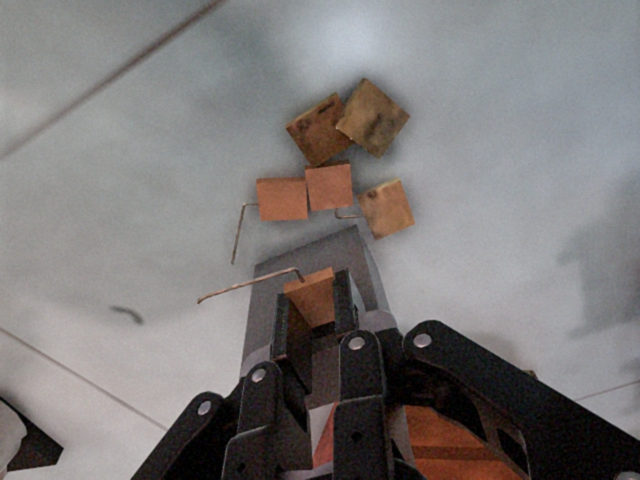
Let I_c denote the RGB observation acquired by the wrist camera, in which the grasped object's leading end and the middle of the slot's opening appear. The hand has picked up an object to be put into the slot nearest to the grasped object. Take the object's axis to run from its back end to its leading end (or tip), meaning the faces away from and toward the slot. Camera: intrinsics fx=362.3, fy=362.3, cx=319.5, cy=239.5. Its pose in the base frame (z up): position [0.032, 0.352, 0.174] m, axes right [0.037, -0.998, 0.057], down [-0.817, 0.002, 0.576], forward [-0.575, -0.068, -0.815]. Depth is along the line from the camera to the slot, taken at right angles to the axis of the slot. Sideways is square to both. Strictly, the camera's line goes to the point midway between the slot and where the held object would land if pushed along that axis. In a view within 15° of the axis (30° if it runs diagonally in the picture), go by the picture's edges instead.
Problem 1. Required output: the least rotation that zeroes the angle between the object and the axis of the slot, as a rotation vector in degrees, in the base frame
[-1, 3, 2]
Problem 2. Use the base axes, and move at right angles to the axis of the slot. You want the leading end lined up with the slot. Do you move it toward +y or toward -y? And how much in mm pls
-y, 0.2 mm
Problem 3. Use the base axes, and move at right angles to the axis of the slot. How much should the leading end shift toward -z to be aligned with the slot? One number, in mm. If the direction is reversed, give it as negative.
-1.8
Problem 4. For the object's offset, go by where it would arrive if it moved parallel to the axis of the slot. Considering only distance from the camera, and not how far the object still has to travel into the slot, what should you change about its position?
Move it closer to the camera
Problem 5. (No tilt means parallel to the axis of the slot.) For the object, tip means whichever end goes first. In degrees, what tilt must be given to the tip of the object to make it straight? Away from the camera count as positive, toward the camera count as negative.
-3°
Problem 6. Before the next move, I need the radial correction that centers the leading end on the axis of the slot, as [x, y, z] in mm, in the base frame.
[0.1, -0.2, 1.8]
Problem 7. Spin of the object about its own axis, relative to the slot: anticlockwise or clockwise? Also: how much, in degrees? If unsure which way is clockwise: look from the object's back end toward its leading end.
Clockwise, 1°
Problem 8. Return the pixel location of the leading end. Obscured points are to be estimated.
[330, 316]
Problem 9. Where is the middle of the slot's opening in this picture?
[334, 324]
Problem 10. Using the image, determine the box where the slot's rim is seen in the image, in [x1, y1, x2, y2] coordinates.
[309, 307, 362, 341]
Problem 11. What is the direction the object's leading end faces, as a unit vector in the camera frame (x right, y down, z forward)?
[0.38, 0.71, 0.59]
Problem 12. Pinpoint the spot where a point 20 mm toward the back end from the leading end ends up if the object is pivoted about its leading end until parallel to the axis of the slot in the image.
[311, 286]
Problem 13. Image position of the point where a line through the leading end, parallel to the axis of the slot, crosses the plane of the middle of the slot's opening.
[333, 321]
